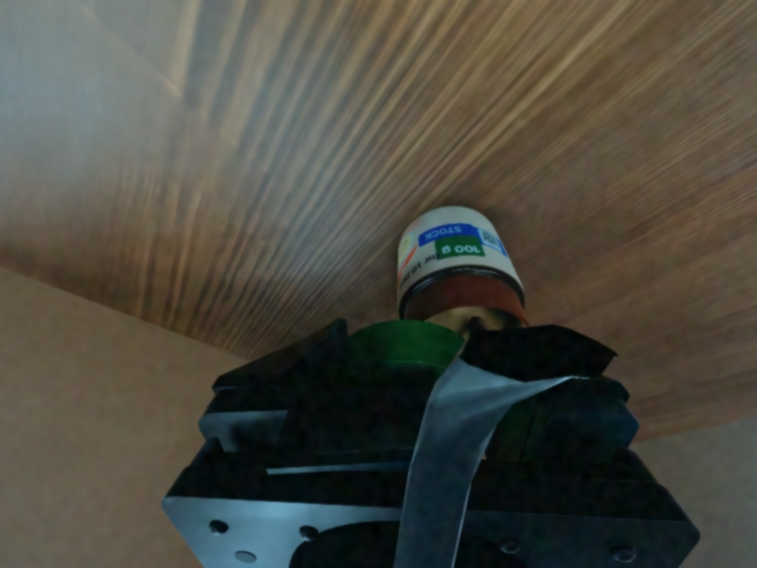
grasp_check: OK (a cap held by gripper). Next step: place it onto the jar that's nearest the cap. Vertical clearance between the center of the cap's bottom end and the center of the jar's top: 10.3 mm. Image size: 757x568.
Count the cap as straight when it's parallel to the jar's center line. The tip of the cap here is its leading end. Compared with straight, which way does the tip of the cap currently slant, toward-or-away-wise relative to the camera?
Away from the camera
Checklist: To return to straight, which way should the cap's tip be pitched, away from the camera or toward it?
The tip should be pitched 5° toward the camera.
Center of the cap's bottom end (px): (406, 369)
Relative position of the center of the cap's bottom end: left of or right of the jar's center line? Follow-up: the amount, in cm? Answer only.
Left, 3.0 cm
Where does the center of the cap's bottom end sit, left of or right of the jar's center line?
Left
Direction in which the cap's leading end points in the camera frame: [0.07, -0.62, 0.78]
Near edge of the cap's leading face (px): (394, 319)
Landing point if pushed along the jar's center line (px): (405, 350)
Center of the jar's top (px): (466, 345)
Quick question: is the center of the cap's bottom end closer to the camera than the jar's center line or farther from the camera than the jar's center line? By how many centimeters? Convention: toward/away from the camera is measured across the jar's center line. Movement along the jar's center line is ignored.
Farther, 0.1 cm
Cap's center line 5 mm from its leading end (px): (406, 378)
